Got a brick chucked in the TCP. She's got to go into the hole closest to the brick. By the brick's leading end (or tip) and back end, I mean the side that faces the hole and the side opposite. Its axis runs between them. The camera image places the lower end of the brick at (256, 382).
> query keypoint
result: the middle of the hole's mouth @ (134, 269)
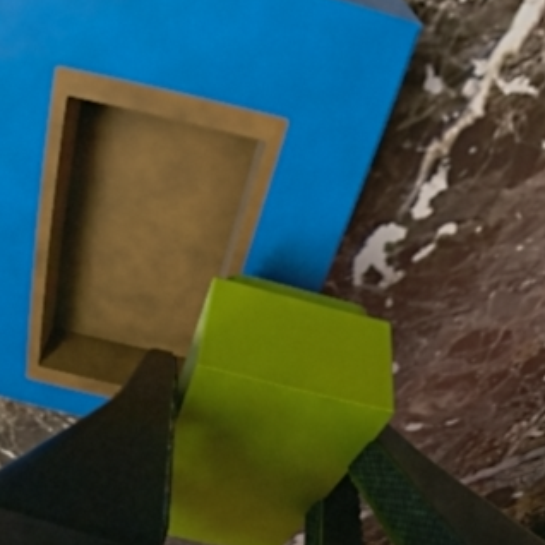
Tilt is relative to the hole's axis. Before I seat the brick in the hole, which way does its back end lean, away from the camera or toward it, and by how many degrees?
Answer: Away from the camera, by 8 degrees.
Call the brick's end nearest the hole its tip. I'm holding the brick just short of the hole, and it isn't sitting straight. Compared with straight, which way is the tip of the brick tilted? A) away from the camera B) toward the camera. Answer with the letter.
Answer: B
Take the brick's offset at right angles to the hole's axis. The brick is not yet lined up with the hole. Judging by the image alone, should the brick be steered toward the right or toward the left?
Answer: Toward the left
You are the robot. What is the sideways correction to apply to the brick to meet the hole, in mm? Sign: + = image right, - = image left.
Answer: -27.5 mm
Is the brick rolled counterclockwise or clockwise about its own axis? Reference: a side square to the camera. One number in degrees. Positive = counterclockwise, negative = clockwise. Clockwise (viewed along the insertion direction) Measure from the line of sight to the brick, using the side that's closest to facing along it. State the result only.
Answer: -12
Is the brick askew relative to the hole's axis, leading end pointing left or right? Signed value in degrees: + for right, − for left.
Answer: 3
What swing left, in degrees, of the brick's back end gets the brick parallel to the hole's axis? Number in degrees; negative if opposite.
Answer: -3
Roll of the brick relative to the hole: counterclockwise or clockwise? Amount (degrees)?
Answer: 1 degree clockwise
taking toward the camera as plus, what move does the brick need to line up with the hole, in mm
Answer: +16.3 mm
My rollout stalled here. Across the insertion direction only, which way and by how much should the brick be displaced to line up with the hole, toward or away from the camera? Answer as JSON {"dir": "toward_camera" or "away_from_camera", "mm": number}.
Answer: {"dir": "toward_camera", "mm": 16.3}
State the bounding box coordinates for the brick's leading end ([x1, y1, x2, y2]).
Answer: [168, 268, 372, 461]
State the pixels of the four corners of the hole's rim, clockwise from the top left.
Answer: (66, 94), (266, 141), (189, 400), (37, 366)
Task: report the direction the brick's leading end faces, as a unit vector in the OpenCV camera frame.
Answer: [0.11, -0.65, 0.75]
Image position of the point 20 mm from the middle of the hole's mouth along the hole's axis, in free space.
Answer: (116, 335)
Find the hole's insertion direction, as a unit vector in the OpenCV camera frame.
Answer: [0.04, -0.55, 0.84]
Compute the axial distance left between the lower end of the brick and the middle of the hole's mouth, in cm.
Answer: 1.04
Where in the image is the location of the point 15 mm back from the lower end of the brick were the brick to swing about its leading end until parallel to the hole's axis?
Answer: (254, 437)
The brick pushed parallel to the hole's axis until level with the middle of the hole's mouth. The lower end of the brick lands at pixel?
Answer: (257, 347)
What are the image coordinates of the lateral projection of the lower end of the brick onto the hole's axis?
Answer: (125, 302)
